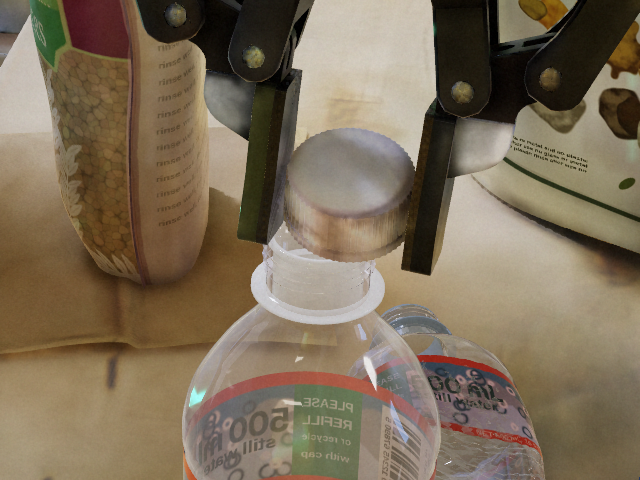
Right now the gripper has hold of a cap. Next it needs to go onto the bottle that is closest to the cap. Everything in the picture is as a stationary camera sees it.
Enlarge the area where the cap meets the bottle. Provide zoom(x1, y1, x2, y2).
zoom(210, 90, 480, 360)
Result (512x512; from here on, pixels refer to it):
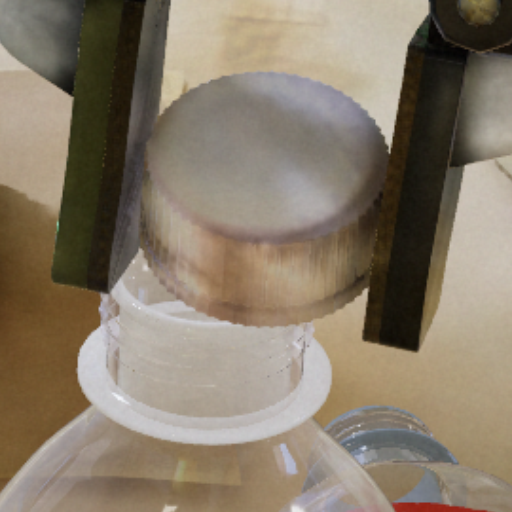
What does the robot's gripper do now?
Tilt the cap's top 16 degrees further from the camera, pivoting on its leading end. Move the cap 6 mm to the left and 2 mm further from the camera. Then guide it straight on.
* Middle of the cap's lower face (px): [262, 237]
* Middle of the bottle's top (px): [209, 274]
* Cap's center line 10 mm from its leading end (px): [266, 181]
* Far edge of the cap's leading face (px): [266, 147]
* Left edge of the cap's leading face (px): [138, 231]
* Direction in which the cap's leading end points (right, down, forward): [-0.03, 0.66, 0.75]
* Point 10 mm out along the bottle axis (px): [212, 205]
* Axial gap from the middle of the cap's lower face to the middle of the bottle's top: 7 mm
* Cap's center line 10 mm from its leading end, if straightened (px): [266, 167]
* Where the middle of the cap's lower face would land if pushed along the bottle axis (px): [260, 285]
